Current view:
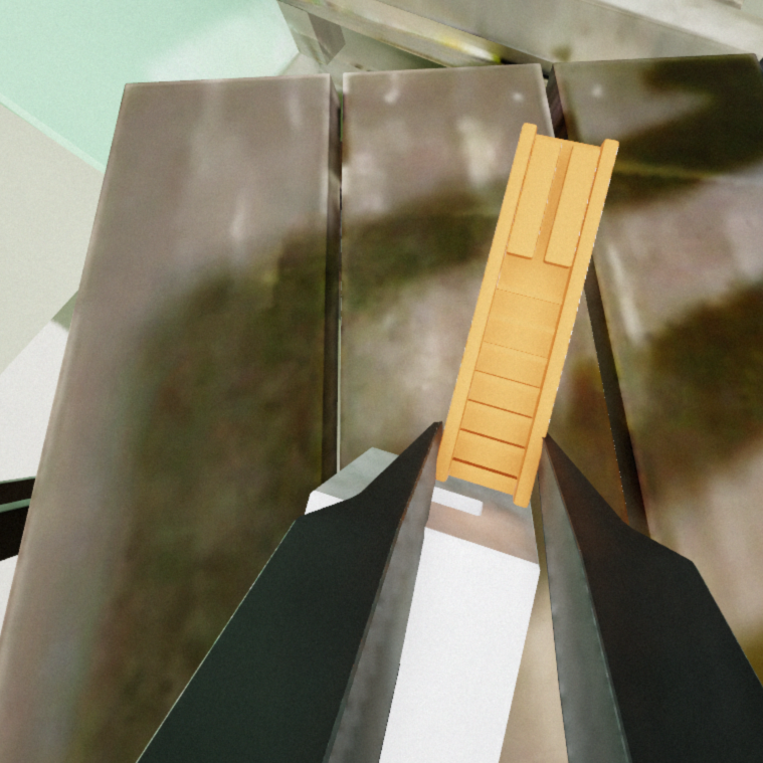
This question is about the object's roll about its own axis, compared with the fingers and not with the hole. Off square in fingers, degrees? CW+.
+2°
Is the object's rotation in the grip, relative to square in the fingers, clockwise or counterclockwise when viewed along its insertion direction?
Clockwise
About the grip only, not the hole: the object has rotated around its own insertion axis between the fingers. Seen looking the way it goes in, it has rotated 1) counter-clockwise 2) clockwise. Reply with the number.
2
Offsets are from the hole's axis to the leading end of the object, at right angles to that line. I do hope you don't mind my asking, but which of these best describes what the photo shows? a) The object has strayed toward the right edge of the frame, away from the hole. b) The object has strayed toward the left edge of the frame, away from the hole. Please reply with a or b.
a
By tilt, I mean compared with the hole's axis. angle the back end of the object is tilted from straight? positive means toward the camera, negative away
+4°
